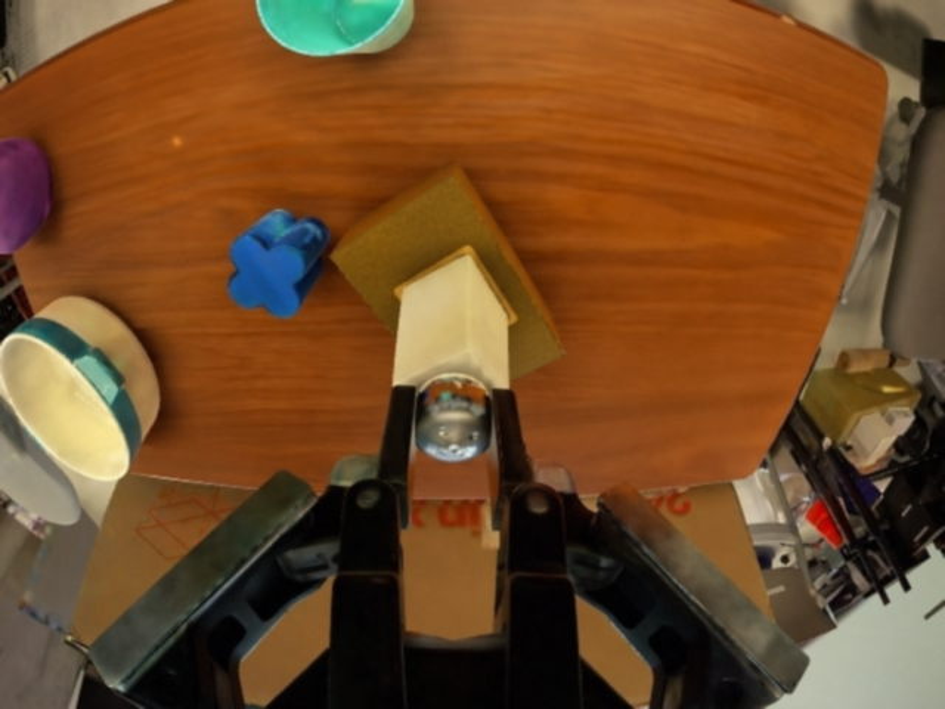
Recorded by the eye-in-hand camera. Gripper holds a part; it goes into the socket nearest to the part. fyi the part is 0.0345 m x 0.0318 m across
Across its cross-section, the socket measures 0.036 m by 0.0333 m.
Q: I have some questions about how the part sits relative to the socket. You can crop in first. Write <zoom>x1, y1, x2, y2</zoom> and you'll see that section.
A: <zoom>290, 180, 630, 520</zoom>
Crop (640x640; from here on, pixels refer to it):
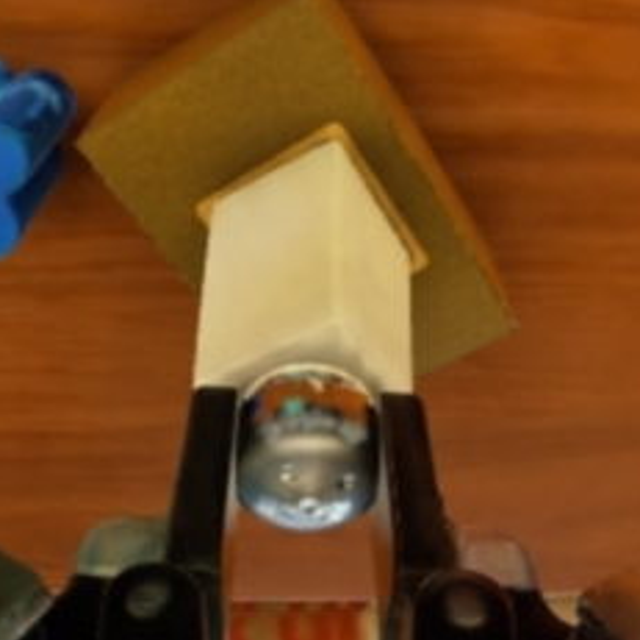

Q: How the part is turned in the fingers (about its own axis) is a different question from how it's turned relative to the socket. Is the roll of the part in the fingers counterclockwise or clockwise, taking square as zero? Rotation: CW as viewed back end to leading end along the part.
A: counterclockwise

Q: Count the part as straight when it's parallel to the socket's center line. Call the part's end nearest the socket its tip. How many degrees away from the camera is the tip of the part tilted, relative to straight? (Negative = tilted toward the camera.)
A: -4°

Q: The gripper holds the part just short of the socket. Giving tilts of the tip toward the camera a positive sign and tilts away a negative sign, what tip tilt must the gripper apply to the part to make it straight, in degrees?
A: -4°

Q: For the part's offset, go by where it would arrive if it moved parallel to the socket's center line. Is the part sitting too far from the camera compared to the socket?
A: No

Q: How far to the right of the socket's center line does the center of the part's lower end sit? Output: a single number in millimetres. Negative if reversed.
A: -0.3

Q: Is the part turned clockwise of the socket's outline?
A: Yes.

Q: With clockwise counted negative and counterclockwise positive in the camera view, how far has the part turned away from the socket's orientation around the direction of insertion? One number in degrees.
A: -2°
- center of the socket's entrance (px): (313, 235)
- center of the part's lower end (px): (312, 229)
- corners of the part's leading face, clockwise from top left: (209, 202), (336, 134), (411, 255), (292, 312)
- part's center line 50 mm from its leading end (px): (309, 378)
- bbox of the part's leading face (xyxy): [209, 134, 411, 312]
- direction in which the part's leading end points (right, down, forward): [-0.02, -0.61, 0.79]
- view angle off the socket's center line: 28 deg
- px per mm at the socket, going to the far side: 3.9
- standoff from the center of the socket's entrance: 2.2 mm
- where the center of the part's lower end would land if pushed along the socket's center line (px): (312, 224)
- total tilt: 4 deg
